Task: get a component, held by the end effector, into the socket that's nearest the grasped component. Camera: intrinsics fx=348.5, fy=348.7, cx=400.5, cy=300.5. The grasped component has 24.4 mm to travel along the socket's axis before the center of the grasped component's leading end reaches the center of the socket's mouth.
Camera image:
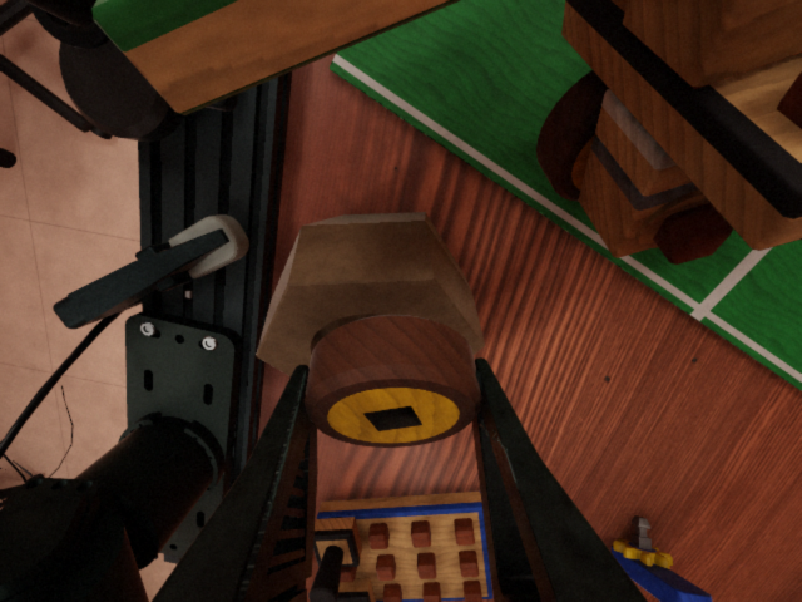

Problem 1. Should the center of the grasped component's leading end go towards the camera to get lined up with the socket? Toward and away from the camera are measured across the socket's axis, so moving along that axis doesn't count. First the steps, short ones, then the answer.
Leading end at (392, 359), socket at (371, 352)
Gap along the axis ≈ 24.4 mm
Pushed straight in, it lands at (390, 303)
Its miss has a component of 47.7 px towards the camera
Scale that way ≈ 1.49 px/mm
Offset = 47.7 / 1.49 = 32.0 mm
So: no
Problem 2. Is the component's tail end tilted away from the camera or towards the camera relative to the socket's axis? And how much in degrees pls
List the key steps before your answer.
Leading end at (392, 359)
20 mm back along its center line: (393, 418)
If it were straight, that would be at (394, 418)
The difference has a component of 0.2 px away from the camera
At about 1.45 px/mm, that's 0.2 / 1.45 = 0.1 mm
Its tail end leans asin(0.1 / 20) = 0° that way
So: 0 degrees
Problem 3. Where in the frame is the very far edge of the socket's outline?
(372, 381)
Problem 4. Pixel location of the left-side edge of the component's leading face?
(315, 360)
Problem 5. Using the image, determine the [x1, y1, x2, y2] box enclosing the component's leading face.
[315, 311, 468, 394]
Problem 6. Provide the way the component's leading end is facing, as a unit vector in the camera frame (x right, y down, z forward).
[-0.03, -0.75, 0.66]
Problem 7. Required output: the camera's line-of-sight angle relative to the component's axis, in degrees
58 degrees
